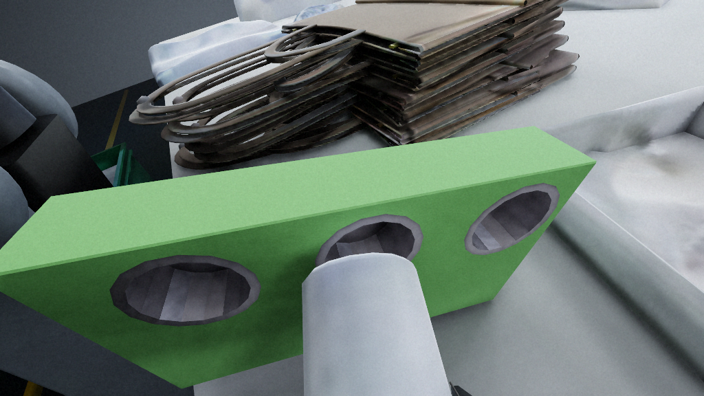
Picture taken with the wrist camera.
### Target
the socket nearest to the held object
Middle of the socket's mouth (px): (370, 254)
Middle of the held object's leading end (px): (358, 272)
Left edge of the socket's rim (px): (326, 271)
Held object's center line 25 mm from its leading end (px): (372, 364)
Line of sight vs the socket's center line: 57 degrees
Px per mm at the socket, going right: 2.5
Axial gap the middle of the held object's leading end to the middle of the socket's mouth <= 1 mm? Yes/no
No
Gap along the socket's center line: 13 mm
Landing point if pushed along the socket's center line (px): (349, 242)
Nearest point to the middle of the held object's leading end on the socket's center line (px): (381, 283)
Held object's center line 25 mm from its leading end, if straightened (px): (385, 358)
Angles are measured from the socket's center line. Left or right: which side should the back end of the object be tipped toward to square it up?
Right
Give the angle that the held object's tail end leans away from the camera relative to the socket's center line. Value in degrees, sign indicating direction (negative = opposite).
12
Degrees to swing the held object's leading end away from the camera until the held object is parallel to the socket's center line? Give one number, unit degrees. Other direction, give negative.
12
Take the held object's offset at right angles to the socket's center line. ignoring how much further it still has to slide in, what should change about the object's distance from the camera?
make it farther
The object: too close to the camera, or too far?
Too close
